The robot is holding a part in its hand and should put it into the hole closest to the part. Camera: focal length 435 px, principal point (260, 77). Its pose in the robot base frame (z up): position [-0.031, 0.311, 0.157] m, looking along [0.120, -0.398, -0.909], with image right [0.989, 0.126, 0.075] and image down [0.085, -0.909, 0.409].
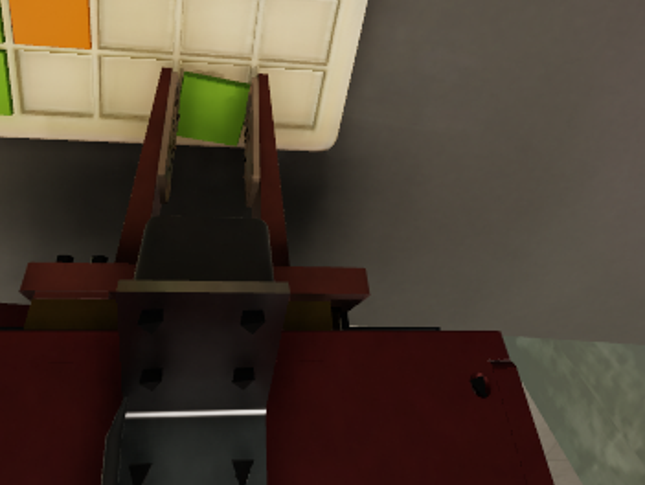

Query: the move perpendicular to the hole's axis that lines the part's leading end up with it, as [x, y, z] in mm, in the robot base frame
[-0.1, 4.9, 0.0]
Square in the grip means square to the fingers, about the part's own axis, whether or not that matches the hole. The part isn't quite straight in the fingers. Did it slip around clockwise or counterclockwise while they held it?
It slipped around clockwise, 8 degrees.
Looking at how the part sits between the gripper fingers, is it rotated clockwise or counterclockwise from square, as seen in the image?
Clockwise
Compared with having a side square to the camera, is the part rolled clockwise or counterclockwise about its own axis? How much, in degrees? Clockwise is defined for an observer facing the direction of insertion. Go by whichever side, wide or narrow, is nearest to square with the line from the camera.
8° clockwise
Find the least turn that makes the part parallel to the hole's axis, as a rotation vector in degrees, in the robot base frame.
[-1, 0, 0]
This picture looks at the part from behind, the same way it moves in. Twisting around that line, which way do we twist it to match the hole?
Counterclockwise.
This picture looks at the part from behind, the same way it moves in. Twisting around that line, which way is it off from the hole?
Clockwise.
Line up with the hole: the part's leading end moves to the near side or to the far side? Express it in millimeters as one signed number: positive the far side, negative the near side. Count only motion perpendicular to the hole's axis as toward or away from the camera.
-4.9
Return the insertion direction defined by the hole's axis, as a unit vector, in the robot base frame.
[0.00, 0.00, -1.00]
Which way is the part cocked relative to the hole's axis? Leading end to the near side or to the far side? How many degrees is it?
1° to the near side
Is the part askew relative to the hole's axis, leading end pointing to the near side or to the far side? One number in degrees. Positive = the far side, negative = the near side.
-1
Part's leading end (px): (211, 107)
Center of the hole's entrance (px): (212, 95)
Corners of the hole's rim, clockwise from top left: (179, 59), (251, 66), (243, 127), (175, 122)
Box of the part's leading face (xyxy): [172, 70, 252, 140]
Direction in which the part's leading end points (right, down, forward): [-0.07, -0.43, 0.90]
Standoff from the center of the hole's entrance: 0.7 mm
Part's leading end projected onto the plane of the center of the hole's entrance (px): (211, 106)
